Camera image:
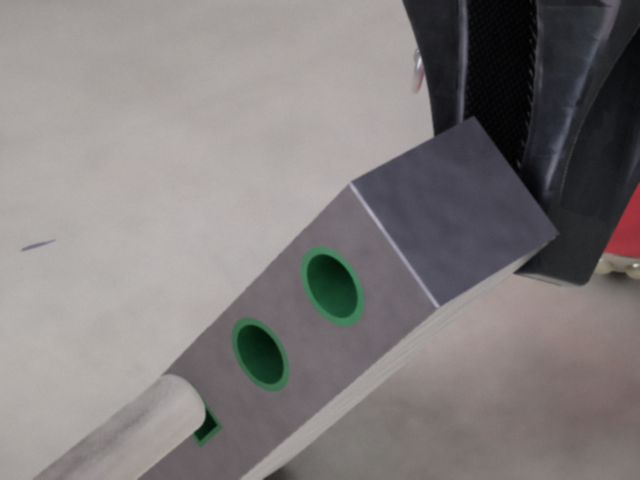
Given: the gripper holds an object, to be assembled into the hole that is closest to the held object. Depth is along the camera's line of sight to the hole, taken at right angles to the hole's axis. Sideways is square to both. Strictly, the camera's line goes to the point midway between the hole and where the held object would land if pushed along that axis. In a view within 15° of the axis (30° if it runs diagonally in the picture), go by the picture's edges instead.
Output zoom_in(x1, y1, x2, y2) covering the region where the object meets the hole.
zoom_in(30, 140, 370, 480)
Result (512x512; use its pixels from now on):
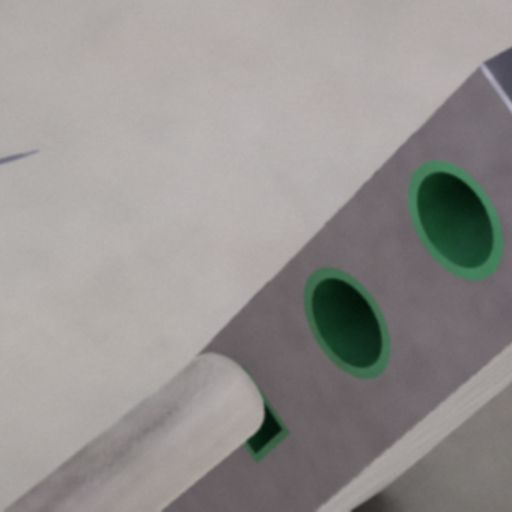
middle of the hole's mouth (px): (346, 323)
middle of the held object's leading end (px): (237, 385)
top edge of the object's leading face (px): (210, 349)
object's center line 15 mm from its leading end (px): (166, 442)
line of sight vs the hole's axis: 55°
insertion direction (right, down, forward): [0.69, -0.38, 0.62]
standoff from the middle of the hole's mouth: 25.9 mm
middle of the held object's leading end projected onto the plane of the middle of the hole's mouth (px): (358, 314)
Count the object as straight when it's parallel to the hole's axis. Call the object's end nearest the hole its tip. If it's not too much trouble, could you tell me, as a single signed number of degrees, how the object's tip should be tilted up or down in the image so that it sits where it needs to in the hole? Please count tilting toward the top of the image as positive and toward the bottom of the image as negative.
-8°
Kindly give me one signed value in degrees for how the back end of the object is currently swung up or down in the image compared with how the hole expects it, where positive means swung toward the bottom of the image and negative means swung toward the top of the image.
+8°
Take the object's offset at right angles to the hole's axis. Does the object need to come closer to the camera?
No.
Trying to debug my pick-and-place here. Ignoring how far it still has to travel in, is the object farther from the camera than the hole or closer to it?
Closer
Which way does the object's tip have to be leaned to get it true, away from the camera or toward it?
Away
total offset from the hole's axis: 4.0 mm
